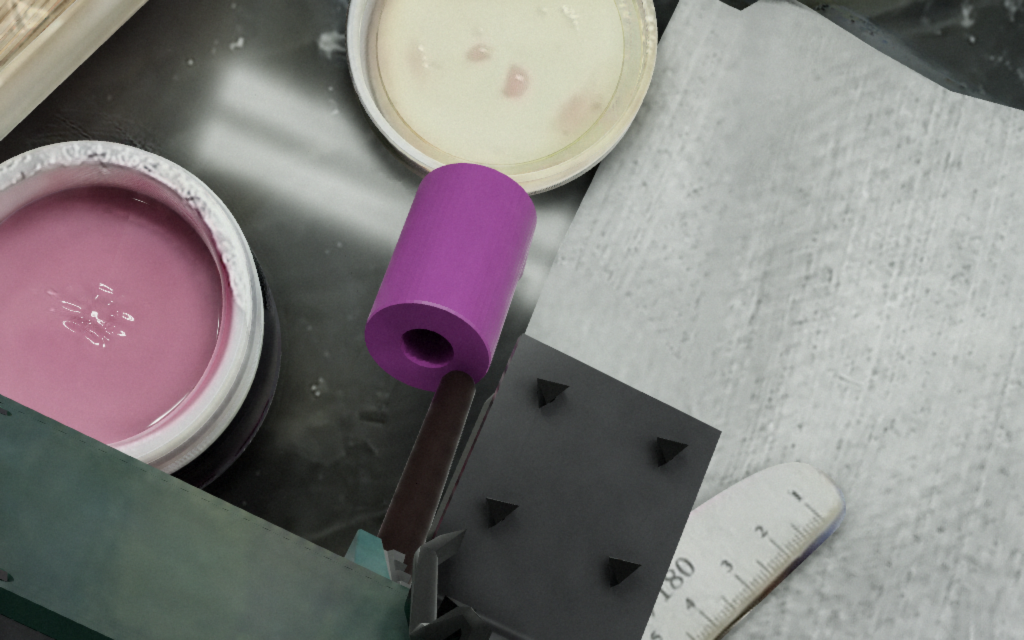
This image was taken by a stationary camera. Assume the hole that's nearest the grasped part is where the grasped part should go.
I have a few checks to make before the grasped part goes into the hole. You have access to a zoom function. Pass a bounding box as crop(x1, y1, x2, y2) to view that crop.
crop(360, 260, 600, 500)
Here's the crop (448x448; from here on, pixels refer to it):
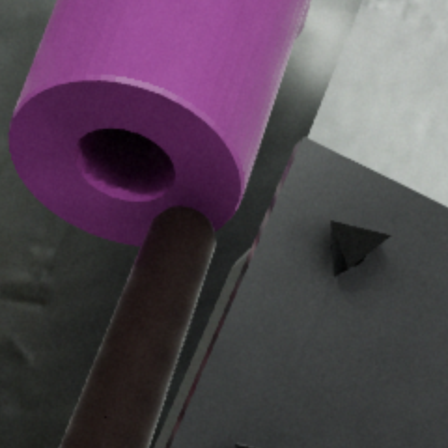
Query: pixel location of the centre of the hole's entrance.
(124, 165)
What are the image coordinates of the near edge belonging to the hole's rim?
(135, 132)
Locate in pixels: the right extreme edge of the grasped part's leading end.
(218, 232)
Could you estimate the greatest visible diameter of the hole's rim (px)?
106
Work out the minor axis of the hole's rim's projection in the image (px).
68
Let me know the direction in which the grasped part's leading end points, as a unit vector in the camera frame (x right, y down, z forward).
[0.25, -0.70, 0.67]
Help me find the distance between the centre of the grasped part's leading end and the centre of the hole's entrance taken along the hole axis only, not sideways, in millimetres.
0.8
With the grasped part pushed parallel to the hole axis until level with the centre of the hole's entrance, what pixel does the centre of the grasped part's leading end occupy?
(190, 214)
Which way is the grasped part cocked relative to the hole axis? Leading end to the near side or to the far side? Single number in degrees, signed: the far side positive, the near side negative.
0.2
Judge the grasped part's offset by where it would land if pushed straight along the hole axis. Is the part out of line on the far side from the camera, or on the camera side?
On the far side from the camera, 3.7 mm.
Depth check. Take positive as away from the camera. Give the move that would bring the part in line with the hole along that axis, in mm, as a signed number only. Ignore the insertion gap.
-3.7
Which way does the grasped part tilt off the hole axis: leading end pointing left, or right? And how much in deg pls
1.2° right
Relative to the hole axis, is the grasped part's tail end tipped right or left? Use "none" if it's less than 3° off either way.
none
